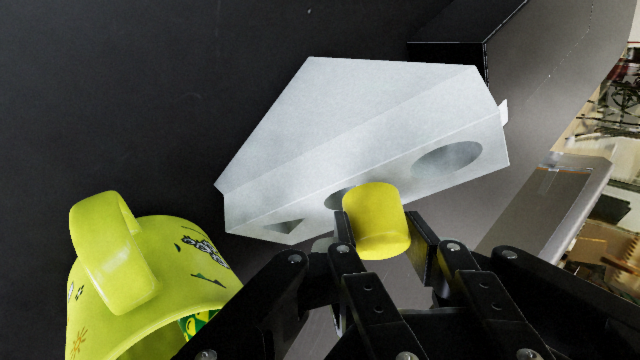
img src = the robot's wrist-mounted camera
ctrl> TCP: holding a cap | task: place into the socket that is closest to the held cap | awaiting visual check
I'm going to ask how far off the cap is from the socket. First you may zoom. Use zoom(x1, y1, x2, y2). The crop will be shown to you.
zoom(310, 100, 480, 270)
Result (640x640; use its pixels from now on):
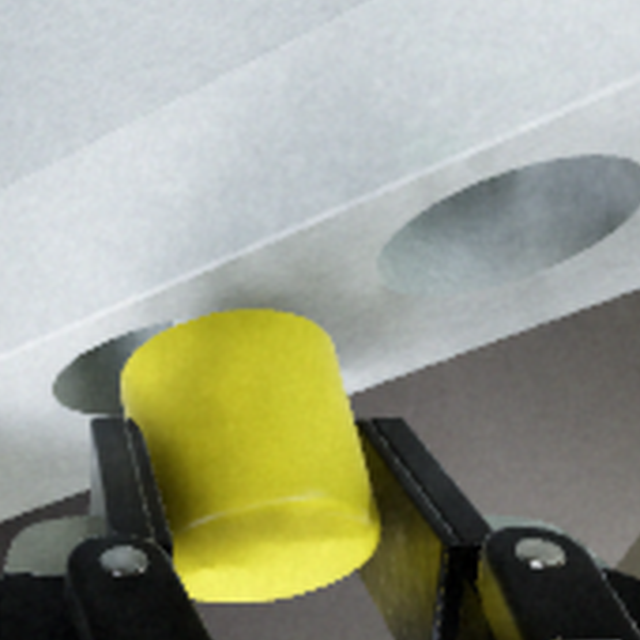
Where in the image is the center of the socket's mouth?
(167, 370)
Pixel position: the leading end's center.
(226, 371)
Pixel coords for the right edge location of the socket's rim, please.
(282, 341)
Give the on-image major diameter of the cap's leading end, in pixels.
217 px
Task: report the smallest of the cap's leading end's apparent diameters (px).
114 px
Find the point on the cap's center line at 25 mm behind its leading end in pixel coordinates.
(258, 528)
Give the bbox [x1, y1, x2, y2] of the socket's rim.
[51, 316, 282, 416]
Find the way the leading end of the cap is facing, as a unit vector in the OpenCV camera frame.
[-0.07, -0.80, 0.60]
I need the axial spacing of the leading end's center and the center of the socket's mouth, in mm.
4 mm
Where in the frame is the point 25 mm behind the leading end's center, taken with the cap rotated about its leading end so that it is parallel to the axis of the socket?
(272, 538)
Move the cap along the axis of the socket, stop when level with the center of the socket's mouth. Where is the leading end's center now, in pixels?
(220, 347)
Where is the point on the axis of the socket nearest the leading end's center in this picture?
(173, 394)
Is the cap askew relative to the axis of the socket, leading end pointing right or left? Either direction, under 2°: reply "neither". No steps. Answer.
Right
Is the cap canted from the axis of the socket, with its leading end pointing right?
Yes
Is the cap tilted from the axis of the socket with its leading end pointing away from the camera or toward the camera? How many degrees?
Away, 11.4°
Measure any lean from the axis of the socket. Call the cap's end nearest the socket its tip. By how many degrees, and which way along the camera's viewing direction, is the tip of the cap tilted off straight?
11.4° away from the camera
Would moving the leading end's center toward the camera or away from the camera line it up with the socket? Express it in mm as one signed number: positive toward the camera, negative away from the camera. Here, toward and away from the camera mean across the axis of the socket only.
-4
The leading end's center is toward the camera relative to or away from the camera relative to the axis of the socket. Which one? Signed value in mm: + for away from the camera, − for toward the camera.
-4
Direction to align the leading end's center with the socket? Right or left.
Left
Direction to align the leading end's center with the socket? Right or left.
Left
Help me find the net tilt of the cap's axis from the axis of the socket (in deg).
11.9°
